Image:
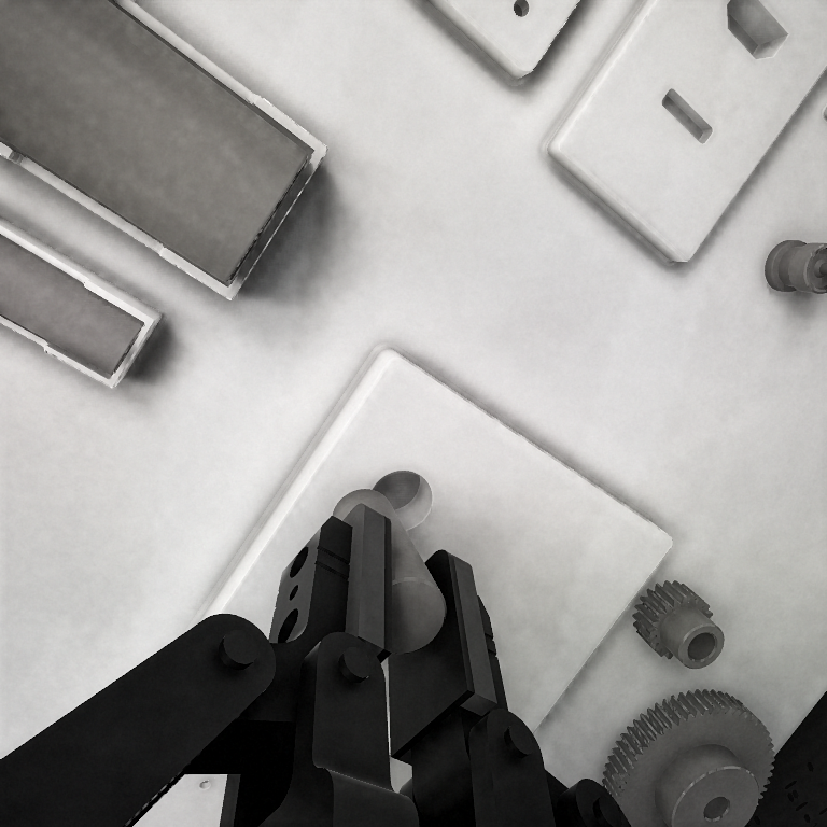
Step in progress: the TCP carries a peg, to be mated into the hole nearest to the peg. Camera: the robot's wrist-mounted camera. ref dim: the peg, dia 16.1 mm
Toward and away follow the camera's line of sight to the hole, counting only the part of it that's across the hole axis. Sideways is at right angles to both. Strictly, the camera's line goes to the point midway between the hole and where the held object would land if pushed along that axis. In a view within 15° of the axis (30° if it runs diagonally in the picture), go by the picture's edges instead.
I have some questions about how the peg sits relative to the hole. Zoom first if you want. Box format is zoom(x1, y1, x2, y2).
zoom(250, 430, 500, 680)
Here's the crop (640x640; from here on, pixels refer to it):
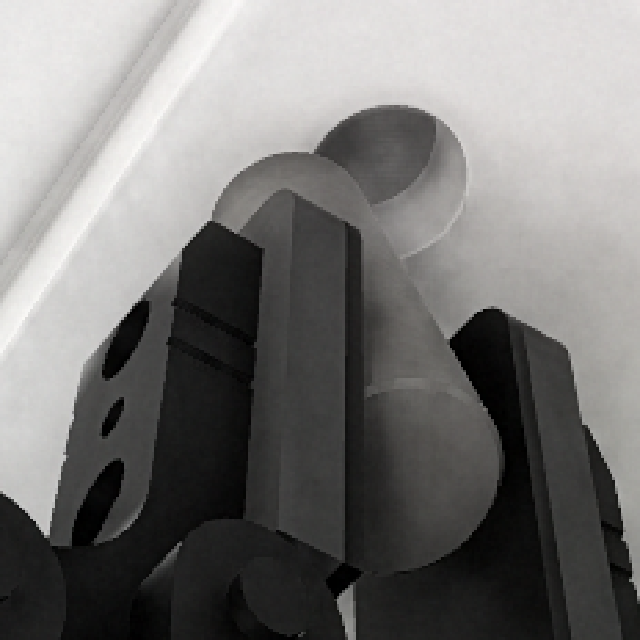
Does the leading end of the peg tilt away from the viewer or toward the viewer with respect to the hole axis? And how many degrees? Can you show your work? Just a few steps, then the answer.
Leading end at [289, 225]
30 mm back along its center line: [348, 361]
If it were straight, that would be at [345, 371]
The difference has a component of 6.8 px toward the viewer
At about 10.39 px/mm, that's 6.8 / 10.39 = 0.7 mm
Its tail end leans asin(0.7 / 30) = 1° that way, so its leading end points away from the viewer
=> away, 1°
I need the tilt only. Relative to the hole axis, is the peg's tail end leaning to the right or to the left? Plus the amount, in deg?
right, 1°
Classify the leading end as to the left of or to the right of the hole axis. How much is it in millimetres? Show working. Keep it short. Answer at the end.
Leading end at [289, 225], hole at [387, 183]
Gap along the axis ≈ 0.5 mm
Pushed straight in, it lands at [288, 223]
Its miss has a component of 106.8 px to the left
Scale that way ≈ 9.9 px/mm
Offset = 106.8 / 9.9 = 10.8 mm
=> left, 10.8 mm
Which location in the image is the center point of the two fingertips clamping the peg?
[357, 393]
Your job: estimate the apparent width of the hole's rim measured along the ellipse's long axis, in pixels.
166 px
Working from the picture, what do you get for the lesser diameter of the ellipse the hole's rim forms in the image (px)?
148 px
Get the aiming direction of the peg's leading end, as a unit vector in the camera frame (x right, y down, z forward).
[-0.24, -0.23, 0.94]
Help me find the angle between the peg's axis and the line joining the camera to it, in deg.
25°
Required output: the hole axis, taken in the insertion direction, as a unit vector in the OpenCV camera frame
[-0.23, -0.26, 0.94]
